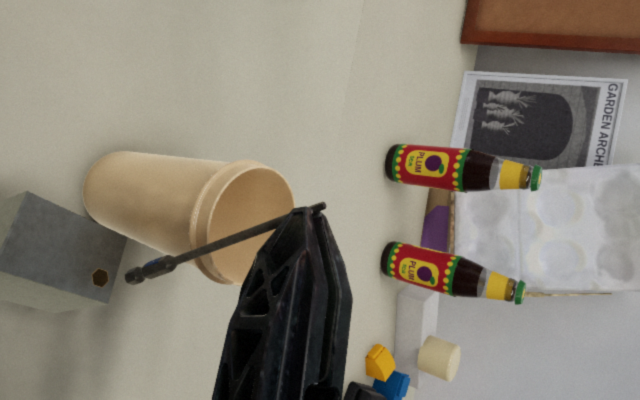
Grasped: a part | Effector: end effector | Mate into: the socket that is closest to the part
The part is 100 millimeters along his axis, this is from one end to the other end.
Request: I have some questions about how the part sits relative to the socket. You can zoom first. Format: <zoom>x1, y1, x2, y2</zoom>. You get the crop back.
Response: <zoom>80, 220, 200, 340</zoom>
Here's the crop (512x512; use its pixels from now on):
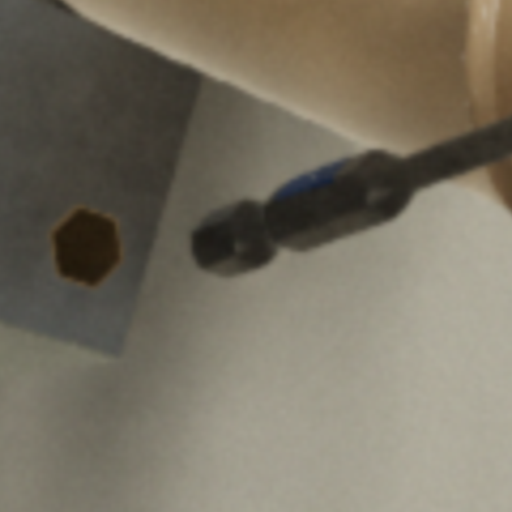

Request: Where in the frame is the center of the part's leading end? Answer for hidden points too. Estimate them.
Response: x=215, y=247

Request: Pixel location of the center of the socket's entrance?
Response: x=87, y=246

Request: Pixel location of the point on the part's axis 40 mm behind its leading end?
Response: x=494, y=142

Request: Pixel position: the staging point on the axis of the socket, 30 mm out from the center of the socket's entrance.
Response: x=292, y=204

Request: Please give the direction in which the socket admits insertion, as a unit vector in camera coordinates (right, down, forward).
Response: [-0.88, 0.22, 0.42]

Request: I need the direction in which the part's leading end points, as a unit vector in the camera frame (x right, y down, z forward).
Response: [-0.84, 0.32, 0.43]

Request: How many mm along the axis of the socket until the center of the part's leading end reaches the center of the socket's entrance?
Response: 14 mm

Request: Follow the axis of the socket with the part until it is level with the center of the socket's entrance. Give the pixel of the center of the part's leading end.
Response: x=126, y=264

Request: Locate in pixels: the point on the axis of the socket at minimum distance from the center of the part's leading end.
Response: x=176, y=228

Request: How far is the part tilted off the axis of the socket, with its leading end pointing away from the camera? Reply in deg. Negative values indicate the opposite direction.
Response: 2

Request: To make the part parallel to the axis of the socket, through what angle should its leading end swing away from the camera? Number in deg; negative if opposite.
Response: -2

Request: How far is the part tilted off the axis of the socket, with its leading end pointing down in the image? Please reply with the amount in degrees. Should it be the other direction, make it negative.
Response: 6

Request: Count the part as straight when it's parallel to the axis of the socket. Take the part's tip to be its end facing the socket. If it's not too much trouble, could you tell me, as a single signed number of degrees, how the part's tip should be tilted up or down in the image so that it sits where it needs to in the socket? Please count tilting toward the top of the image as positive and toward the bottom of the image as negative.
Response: +6°

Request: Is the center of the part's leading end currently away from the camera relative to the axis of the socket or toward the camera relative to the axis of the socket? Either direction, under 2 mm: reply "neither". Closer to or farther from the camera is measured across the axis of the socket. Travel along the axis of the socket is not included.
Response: away

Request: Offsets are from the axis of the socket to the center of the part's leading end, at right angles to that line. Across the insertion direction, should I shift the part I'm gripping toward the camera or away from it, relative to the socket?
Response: I should shift it toward the camera.
